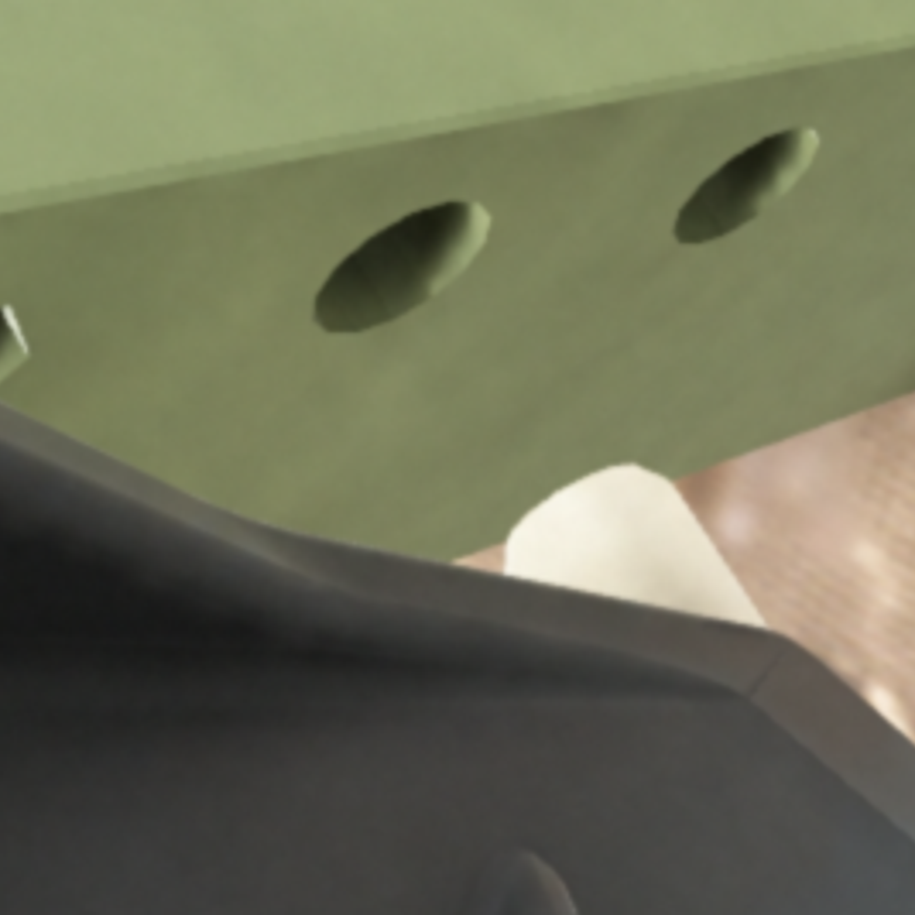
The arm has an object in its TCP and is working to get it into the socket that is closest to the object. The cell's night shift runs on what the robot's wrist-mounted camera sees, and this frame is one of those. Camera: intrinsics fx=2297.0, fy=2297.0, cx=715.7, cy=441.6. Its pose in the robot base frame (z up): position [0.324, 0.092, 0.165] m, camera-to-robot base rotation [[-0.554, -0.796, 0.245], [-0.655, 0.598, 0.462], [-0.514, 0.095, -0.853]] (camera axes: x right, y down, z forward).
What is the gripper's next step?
Move the object 1.7 mm further from the camera. Then guide it straight in.
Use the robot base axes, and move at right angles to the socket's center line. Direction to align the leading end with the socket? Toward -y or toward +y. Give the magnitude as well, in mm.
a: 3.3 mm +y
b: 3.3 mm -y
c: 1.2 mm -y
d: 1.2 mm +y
d
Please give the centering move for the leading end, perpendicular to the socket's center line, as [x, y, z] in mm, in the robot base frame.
[0.0, 1.2, -1.3]
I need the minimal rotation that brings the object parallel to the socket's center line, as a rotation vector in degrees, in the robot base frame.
[0, 1, 2]
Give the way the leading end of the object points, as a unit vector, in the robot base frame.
[1.00, -0.03, 0.01]
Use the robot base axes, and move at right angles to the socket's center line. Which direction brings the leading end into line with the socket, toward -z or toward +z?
-z
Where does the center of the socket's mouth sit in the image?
(402, 268)
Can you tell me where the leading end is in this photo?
(567, 500)
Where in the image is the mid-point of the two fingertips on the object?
(766, 788)
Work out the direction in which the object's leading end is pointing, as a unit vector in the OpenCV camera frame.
[-0.54, -0.81, 0.22]
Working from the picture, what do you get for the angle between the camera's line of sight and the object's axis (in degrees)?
77
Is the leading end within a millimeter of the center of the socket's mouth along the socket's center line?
No
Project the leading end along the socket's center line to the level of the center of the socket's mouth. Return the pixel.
(400, 251)
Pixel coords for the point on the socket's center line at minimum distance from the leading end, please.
(566, 513)
